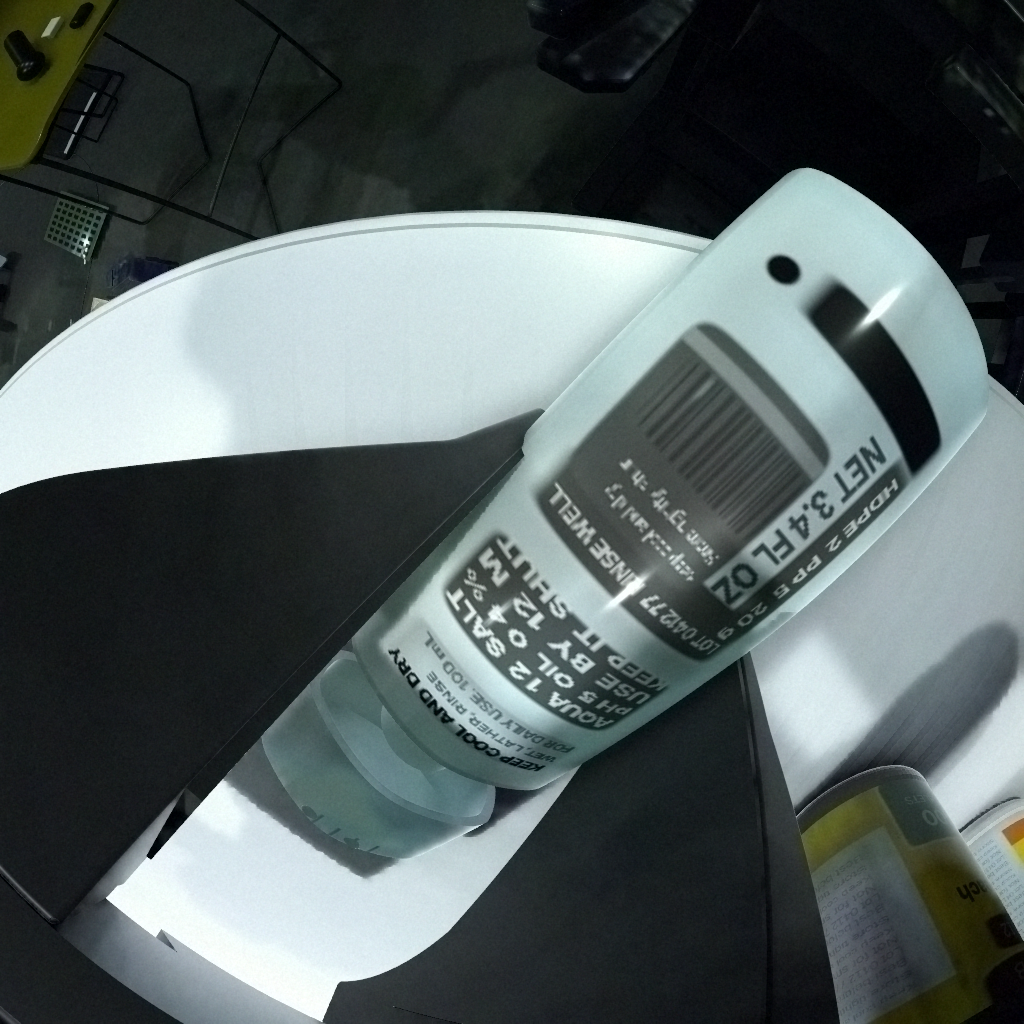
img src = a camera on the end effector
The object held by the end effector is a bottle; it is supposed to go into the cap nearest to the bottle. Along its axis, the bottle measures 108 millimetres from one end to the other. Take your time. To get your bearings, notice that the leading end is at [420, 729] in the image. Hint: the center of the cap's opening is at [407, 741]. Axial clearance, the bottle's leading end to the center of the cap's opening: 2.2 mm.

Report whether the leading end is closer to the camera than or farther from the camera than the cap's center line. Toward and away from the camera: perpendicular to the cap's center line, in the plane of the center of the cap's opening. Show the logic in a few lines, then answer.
Leading end at [420, 729], cap at [407, 741]
Gap along the axis ≈ 2.2 mm
Pushed straight in, it lands at [413, 734]
Its miss has a component of 8.1 px farther from the camera
Scale that way ≈ 3.31 px/mm
Offset = 8.1 / 3.31 = 2.4 mm
=> Farther
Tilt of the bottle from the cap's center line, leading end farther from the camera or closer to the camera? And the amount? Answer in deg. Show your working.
If it were straight, the bottle would be seen about 50° from end-on
It's seen about 44° from end-on
Its rear end leans 50 - 44 = 6° closer to the camera, so its leading end points farther from the camera
=> 6° farther
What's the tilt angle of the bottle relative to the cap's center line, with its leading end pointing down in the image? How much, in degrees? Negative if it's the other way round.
0
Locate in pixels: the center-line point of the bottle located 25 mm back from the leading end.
[504, 665]
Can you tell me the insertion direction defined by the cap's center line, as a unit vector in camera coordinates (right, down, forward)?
[-0.69, 0.67, 0.27]
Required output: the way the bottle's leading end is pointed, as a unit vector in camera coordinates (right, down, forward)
[-0.65, 0.66, 0.37]
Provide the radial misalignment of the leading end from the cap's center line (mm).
2.5
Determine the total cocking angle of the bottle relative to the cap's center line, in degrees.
6
